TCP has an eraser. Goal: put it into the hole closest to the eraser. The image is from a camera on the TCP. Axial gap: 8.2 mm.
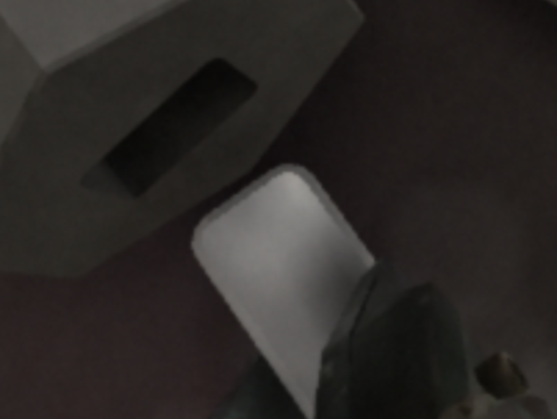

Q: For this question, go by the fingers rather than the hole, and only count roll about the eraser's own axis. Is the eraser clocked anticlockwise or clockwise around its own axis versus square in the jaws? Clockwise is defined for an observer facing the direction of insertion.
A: Clockwise
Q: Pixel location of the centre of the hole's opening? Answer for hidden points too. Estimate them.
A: (172, 133)
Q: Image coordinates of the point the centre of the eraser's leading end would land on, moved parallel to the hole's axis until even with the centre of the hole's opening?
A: (206, 156)
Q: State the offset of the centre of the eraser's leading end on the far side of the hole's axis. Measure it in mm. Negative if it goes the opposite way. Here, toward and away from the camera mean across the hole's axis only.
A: 14.2
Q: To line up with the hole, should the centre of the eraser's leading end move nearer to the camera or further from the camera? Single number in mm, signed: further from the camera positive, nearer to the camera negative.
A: -14.2
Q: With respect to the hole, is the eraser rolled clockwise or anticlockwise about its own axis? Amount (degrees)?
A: Clockwise, 14 degrees
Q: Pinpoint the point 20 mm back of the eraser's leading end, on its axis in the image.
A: (326, 318)
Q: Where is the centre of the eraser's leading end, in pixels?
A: (242, 201)
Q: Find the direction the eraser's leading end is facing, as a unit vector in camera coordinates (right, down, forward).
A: [-0.58, -0.81, 0.08]
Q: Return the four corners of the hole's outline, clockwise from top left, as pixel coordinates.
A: (73, 184), (216, 53), (261, 87), (133, 202)
